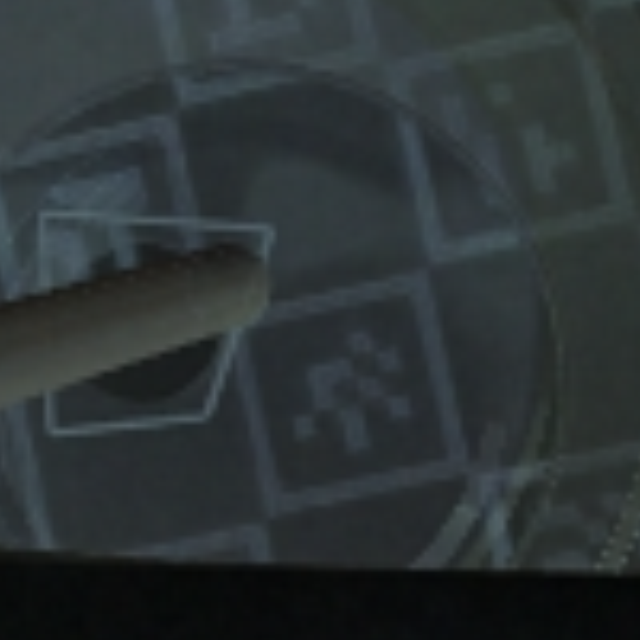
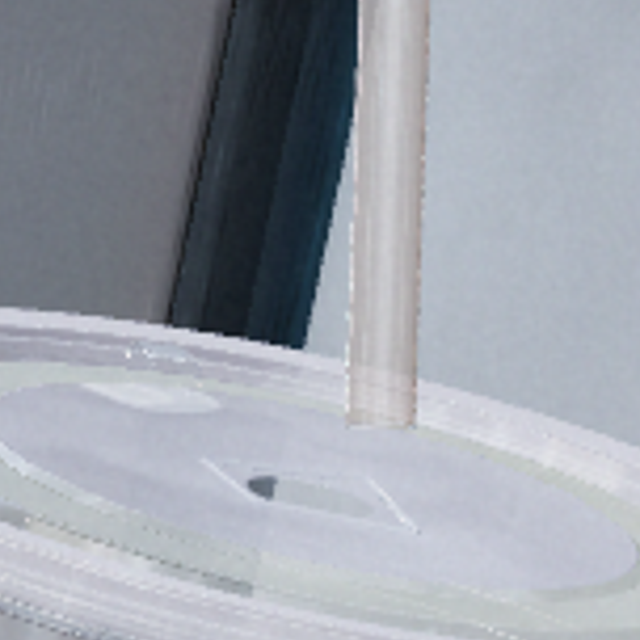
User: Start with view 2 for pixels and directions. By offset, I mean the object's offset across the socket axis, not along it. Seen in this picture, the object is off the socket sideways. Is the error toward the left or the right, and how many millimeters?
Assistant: Toward the right, 3.1 mm
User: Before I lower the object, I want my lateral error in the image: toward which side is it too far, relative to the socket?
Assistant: The right.
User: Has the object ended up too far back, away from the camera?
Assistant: No
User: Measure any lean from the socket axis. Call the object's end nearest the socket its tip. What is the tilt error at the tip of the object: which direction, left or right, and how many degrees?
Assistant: Right, 10°
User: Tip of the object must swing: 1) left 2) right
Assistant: 1
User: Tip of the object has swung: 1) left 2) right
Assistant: 2
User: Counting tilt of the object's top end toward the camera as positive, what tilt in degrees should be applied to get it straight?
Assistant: 7°
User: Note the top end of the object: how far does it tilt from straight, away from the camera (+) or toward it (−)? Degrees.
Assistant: 7°
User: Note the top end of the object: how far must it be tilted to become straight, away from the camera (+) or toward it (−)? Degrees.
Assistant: -7°
